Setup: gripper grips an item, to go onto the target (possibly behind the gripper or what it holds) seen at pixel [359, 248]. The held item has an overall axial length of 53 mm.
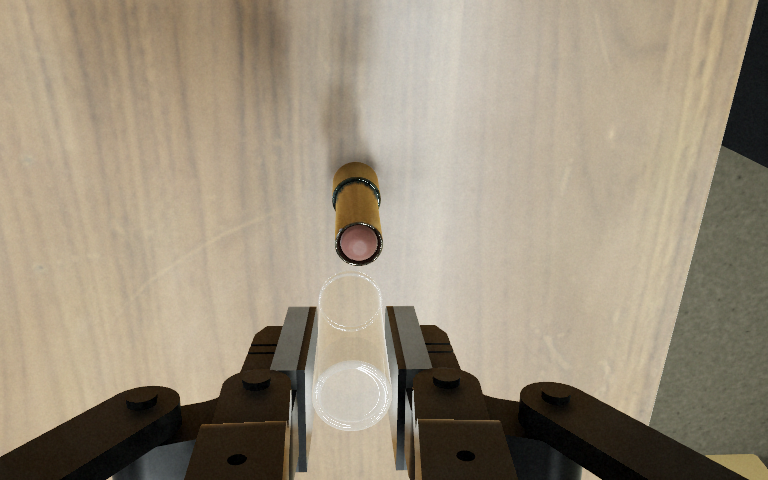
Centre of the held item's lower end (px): x=350, y=298
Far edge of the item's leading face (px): x=351, y=327
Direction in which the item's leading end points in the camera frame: [-0.06, -0.31, 0.95]
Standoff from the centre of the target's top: 14.5 mm
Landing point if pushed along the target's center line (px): x=349, y=276

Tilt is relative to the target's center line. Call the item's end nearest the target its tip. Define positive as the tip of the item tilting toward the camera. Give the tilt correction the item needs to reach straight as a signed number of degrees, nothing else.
5

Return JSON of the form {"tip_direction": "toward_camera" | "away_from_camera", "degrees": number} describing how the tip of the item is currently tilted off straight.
{"tip_direction": "away_from_camera", "degrees": 5}

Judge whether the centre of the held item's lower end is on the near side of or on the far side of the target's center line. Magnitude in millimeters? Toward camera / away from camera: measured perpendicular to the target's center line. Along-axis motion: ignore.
Far side, 9.2 mm

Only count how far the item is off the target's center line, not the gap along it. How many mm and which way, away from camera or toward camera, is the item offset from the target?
9.2 mm away from the camera.

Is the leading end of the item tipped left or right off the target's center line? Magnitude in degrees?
0°
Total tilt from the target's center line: 5°
